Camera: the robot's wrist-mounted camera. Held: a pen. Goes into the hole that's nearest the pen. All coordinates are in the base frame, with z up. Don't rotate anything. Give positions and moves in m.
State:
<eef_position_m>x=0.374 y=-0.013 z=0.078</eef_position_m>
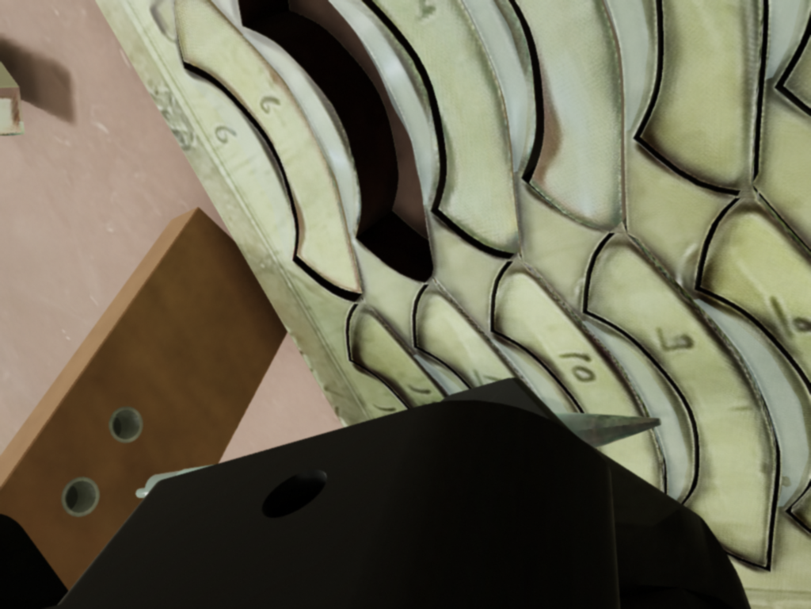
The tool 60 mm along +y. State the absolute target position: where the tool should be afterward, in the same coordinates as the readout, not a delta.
x=0.374 y=0.047 z=0.078
